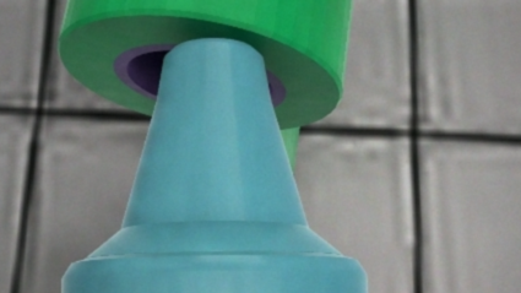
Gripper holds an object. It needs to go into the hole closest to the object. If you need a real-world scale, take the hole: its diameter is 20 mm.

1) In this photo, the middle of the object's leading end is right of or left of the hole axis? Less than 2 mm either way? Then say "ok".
ok

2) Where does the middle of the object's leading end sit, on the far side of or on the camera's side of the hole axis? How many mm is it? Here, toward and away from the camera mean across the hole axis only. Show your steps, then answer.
Leading end at (213, 52), hole at (199, 83)
Gap along the axis ≈ 1.4 mm
Pushed straight in, it lands at (215, 41)
Its miss has a component of 43.6 px towards the camera
Scale that way ≈ 3.13 px/mm
Offset = 43.6 / 3.13 = 13.9 mm
Final answer: Camera's side, 13.9 mm

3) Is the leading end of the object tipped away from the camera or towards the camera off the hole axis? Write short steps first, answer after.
If it were straight, the object would be seen about 66° from end-on
It's seen about 71° from end-on
Its rear end leans 71 - 66 = 5° away from the camera, so its leading end points towards the camera
Final answer: Towards

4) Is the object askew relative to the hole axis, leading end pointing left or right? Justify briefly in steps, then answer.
Leading end at (213, 52)
20 mm back along its center line: (214, 223)
If it were straight, that would be at (185, 218)
The difference has a component of 30.2 px right
At about 9.01 px/mm, that's 30.2 / 9.01 = 3.4 mm
Its rear end leans asin(3.4 / 20) = 10° that way, so its leading end points left
Final answer: Left

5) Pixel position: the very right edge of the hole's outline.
(272, 96)

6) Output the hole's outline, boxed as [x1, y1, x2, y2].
[127, 50, 272, 110]

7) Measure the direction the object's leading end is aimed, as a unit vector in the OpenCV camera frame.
[-0.01, -0.99, 0.16]

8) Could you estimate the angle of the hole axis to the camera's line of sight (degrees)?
69°

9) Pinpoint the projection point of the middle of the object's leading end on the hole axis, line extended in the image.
(198, 92)
